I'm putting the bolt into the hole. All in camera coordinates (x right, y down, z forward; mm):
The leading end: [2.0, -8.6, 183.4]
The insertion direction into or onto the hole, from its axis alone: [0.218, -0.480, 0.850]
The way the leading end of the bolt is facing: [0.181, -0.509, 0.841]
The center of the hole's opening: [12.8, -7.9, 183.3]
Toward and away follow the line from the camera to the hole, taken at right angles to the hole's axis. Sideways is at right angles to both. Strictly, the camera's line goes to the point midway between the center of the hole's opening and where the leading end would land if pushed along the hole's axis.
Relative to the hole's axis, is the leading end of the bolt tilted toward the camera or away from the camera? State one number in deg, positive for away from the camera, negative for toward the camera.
-1
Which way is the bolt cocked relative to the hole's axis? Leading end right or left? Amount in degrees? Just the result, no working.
left, 3°
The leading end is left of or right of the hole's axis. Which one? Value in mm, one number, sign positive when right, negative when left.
-10.2
